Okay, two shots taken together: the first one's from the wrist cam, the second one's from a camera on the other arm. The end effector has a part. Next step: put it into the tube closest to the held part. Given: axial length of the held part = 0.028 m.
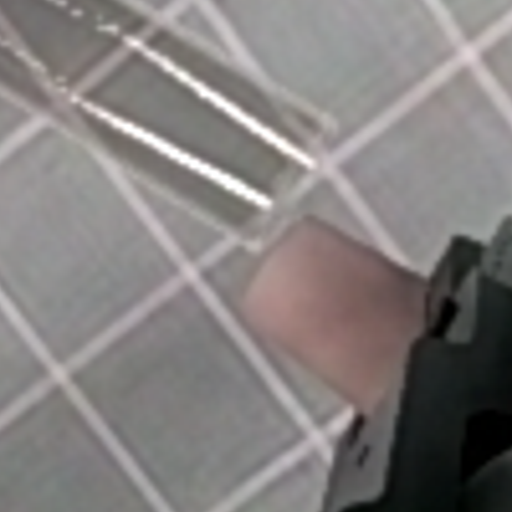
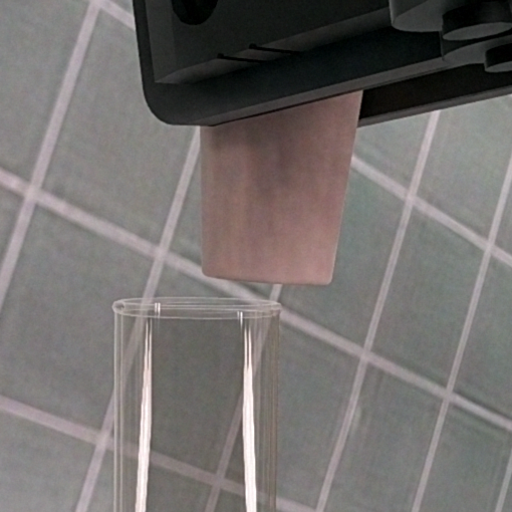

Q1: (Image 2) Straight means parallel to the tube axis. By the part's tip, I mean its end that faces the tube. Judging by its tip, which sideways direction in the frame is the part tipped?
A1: Left
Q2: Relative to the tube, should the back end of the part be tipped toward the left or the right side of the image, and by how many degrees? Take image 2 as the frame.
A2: Toward the left side, 3.2 degrees
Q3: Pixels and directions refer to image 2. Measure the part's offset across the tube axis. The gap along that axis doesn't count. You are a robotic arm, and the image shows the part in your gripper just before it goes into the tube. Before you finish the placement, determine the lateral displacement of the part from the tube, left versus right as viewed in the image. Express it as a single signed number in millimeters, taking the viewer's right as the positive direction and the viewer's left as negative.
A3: +8.0 mm
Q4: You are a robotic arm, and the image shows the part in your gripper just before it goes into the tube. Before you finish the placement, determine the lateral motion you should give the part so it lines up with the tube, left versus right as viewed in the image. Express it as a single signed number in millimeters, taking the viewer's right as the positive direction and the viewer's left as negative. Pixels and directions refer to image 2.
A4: -8.0 mm
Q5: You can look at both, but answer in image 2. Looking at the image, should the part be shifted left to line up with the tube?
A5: Yes
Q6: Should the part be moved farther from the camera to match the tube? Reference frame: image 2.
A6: No
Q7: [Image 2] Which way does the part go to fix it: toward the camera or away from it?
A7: Toward the camera, 5.2 mm.
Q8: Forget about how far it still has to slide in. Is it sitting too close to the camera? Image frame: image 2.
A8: No
